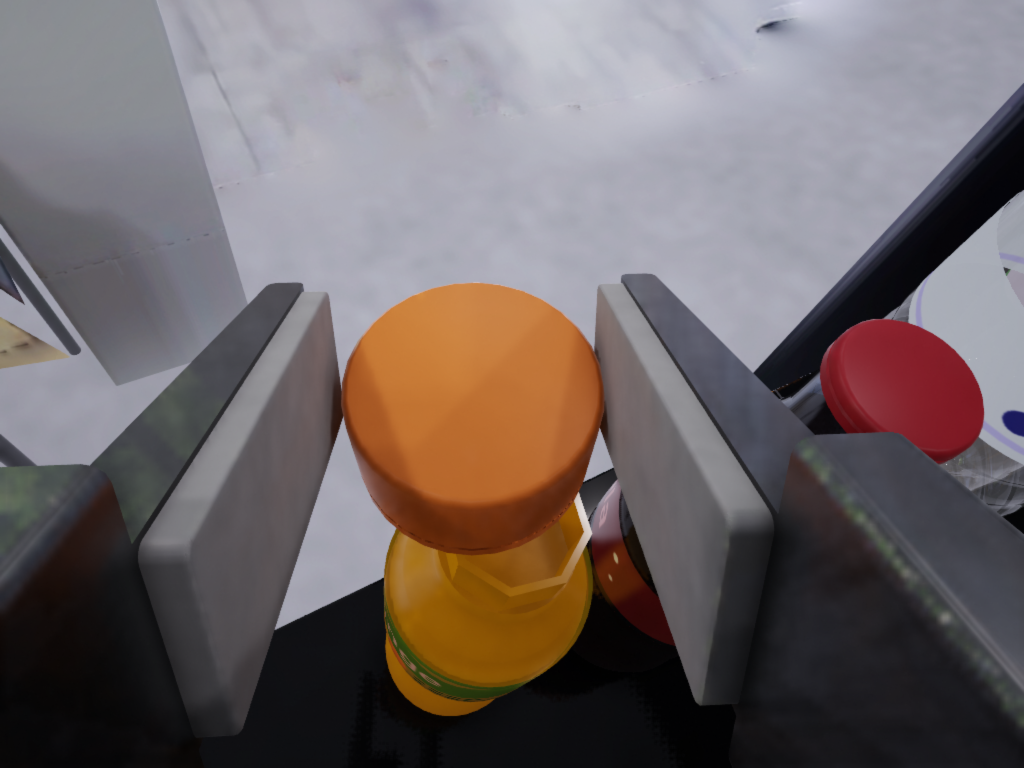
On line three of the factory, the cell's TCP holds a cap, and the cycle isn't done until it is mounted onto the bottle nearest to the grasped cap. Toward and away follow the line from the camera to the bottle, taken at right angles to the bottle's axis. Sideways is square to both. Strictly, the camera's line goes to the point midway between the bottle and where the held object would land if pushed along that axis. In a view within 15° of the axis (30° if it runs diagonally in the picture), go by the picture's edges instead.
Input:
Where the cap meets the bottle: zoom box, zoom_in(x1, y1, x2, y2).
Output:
zoom_in(210, 160, 700, 650)
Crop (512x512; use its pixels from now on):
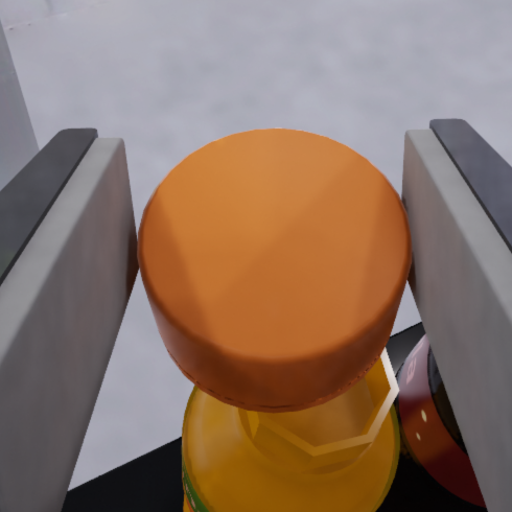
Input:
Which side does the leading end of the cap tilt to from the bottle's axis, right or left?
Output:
right
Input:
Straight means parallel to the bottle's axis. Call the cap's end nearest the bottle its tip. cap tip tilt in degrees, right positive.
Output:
7
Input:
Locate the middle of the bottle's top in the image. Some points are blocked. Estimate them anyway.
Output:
(323, 376)
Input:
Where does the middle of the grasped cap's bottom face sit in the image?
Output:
(276, 296)
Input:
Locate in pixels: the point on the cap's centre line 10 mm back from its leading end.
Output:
(276, 262)
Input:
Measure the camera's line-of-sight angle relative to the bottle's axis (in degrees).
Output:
20 deg
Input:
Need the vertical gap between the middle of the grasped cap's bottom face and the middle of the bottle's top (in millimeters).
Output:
29.2 mm
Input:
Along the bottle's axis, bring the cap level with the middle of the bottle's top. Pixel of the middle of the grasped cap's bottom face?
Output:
(257, 365)
